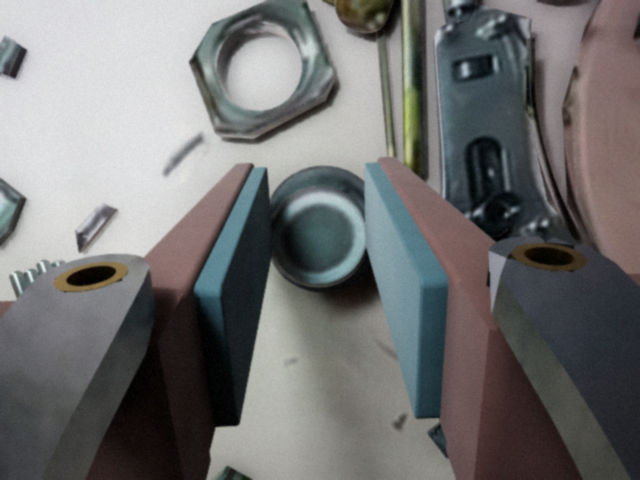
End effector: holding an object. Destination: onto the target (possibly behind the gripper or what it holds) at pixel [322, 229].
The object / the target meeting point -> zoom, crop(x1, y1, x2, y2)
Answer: crop(190, 70, 410, 290)
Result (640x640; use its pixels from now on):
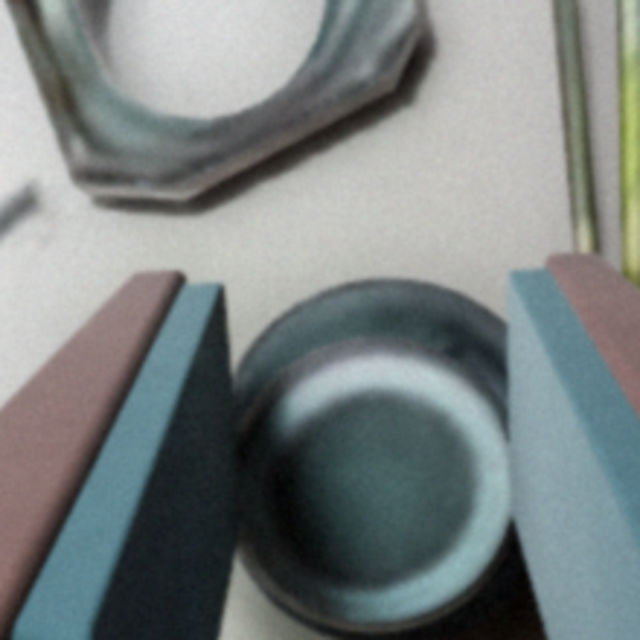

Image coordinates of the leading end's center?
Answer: (375, 483)

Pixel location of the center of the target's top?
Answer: (385, 463)

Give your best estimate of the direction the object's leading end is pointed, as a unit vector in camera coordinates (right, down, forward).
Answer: [-0.01, -0.14, 0.99]

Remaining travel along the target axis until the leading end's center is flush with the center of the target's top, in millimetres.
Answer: Hard to tell when looking along the axis: roughly 1 to 14 mm. A side view would settle it.

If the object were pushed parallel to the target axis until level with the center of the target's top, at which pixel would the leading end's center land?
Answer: (383, 482)

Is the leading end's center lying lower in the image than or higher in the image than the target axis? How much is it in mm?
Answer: lower, 1.6 mm

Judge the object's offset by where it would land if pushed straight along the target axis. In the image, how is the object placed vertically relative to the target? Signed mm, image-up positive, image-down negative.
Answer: -1.6 mm
